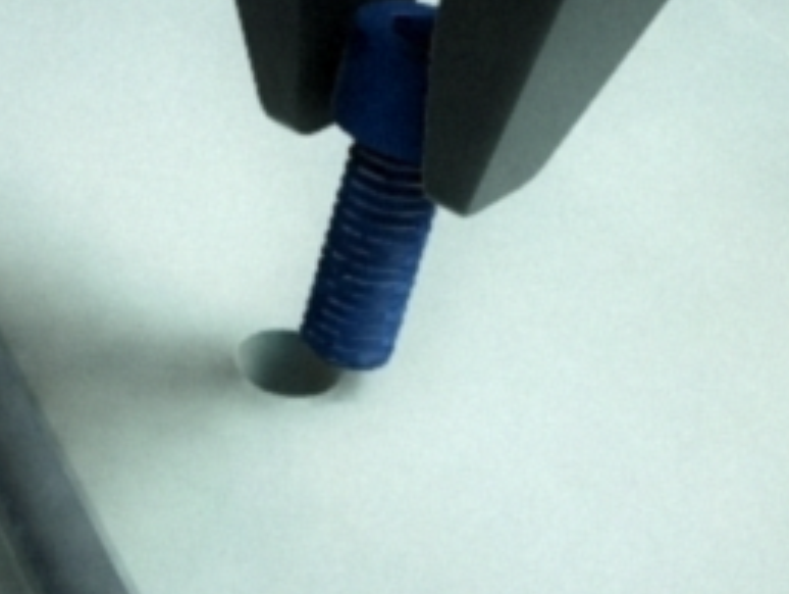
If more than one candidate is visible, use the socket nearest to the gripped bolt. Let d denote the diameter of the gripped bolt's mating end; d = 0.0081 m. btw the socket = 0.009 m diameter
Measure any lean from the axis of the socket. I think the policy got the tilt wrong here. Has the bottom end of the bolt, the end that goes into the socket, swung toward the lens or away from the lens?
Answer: toward
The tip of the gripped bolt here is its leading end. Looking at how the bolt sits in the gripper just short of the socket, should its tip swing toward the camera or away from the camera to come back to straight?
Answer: Its tip should swing 7° away from the camera.
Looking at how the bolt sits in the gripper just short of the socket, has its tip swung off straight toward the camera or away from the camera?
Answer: Its tip has swung 7° toward the camera.
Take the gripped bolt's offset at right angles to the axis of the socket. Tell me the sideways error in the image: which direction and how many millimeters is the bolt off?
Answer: Right, 4.4 mm
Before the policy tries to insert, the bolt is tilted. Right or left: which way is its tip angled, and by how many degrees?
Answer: Left, 4 degrees
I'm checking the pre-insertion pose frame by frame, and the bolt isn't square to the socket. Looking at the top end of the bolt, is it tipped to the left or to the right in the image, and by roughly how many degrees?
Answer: To the right, about 4°
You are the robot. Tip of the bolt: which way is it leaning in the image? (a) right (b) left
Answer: b
